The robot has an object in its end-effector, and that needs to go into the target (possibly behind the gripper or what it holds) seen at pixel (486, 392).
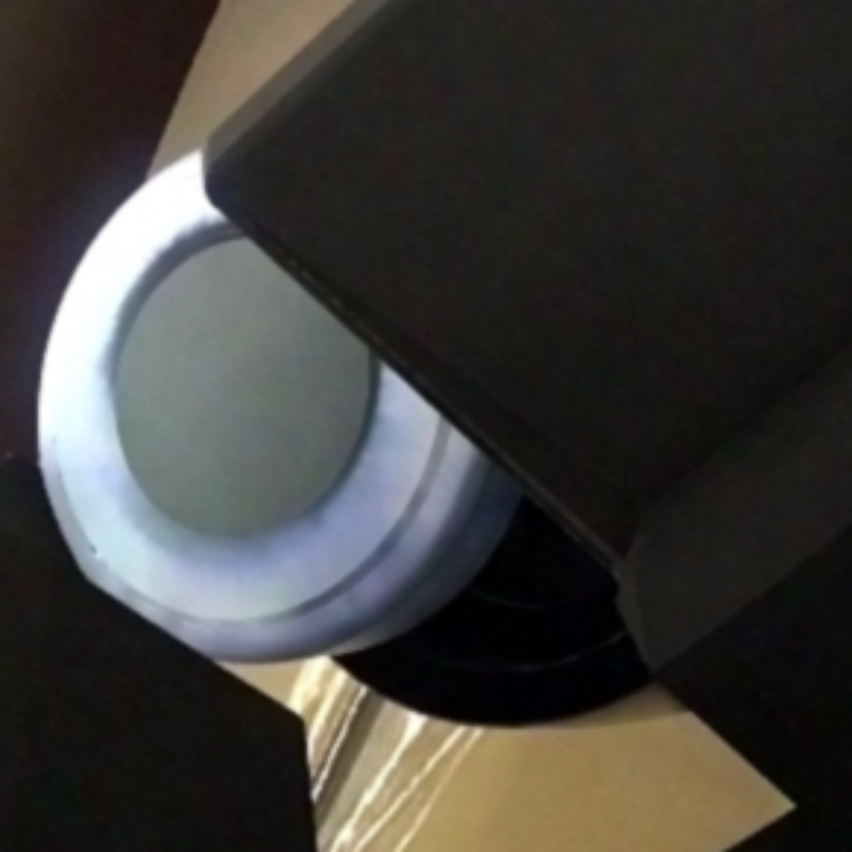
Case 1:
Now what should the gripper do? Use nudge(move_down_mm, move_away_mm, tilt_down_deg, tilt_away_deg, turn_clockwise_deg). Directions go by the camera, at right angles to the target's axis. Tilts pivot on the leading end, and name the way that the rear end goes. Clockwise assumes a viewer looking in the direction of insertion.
nudge(-7.4, -20.8, 1, 10, 0)
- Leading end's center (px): (298, 403)
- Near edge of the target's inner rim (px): (747, 462)
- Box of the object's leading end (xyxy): [106, 165, 541, 656]
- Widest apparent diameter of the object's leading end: 496 px
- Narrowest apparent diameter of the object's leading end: 427 px
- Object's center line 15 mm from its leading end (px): (228, 384)
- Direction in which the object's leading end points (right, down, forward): [0.51, 0.23, 0.83]
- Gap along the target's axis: 5.9 mm
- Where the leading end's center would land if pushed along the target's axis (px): (329, 411)
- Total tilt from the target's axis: 10°
